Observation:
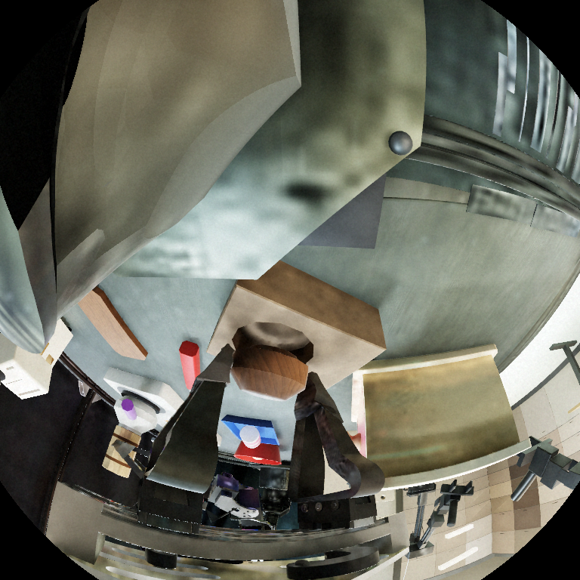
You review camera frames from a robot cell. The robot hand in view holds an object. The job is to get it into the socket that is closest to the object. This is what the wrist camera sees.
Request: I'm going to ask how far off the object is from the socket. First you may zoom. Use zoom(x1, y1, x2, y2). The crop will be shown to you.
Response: zoom(210, 280, 350, 420)
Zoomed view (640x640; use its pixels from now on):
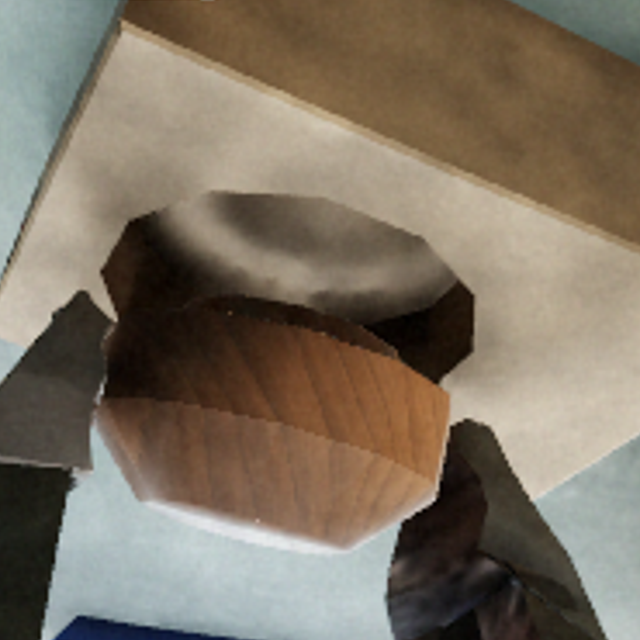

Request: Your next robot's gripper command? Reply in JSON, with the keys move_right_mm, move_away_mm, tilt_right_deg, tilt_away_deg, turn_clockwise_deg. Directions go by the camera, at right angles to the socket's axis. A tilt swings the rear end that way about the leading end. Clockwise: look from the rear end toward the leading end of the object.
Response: {"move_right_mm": -0.8, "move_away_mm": 0.4, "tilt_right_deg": 4, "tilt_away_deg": -15, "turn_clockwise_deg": 0}
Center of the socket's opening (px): [287, 315]
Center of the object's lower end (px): [289, 339]
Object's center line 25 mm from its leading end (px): [242, 528]
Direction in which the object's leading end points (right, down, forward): [0.20, -0.81, 0.55]
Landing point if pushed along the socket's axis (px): [294, 314]
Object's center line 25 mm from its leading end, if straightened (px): [259, 517]
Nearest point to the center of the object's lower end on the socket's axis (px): [282, 339]
